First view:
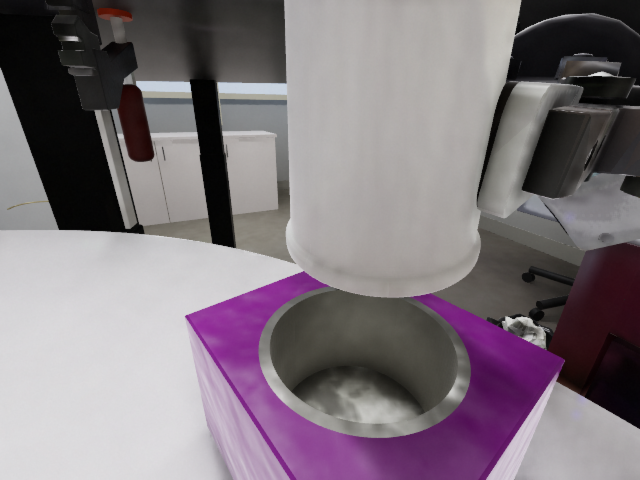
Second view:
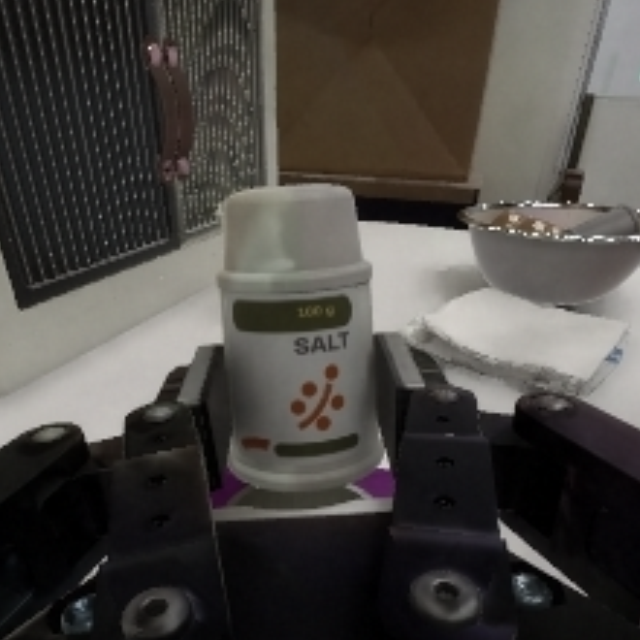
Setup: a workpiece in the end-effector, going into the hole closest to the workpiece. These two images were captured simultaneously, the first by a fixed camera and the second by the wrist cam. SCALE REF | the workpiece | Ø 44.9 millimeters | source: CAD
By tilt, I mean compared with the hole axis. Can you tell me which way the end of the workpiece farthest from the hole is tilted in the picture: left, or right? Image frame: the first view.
Left

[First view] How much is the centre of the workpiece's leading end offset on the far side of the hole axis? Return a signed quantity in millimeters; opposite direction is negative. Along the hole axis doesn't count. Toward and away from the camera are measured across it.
4

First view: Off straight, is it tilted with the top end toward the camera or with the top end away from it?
Top toward

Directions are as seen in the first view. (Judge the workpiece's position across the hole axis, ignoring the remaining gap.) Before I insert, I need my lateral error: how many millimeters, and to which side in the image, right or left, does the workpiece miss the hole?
2 mm, right

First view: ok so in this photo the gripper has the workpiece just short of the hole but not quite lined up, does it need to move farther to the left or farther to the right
farther to the left
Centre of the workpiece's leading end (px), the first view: (377, 238)
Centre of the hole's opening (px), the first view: (360, 338)
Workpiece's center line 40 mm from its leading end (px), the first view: (389, 48)
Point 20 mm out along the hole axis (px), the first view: (365, 275)
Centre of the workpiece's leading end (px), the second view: (305, 456)
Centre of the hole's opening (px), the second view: (303, 522)
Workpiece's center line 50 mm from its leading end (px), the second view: (294, 272)
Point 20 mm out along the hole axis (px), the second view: (304, 472)
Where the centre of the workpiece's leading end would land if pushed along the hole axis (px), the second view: (304, 531)
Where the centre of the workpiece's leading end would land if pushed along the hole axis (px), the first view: (369, 330)

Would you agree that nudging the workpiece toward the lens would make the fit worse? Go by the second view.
Yes

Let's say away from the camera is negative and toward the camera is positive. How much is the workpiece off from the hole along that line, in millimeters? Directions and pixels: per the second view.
+4 mm
